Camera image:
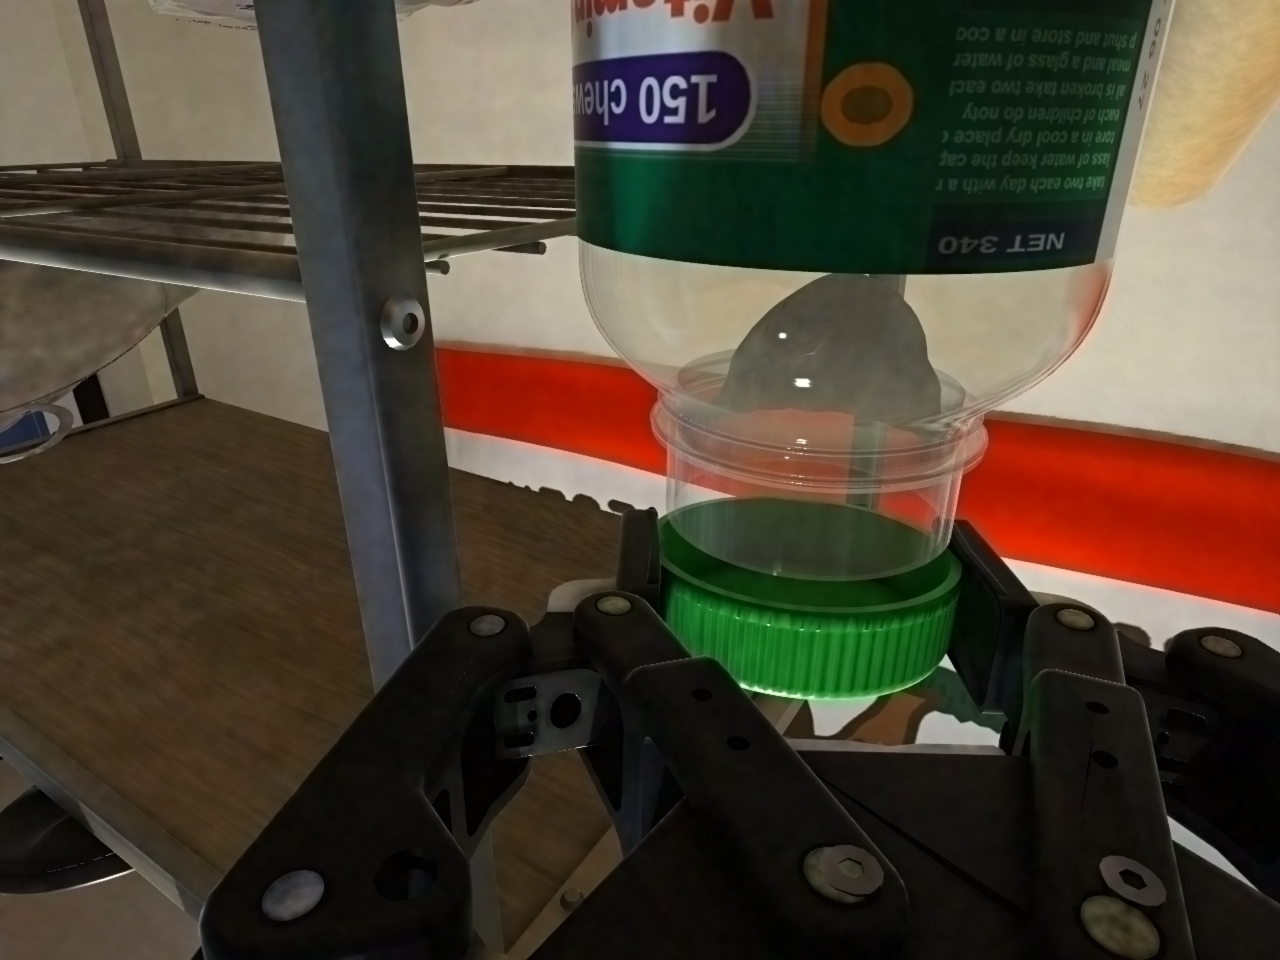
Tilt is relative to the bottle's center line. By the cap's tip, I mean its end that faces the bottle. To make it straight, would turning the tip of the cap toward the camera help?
Yes
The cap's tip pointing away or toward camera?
away
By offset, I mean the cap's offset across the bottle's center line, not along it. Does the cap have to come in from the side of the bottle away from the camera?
Yes
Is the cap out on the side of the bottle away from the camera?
Yes
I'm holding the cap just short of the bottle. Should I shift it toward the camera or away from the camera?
I should shift it toward the camera.
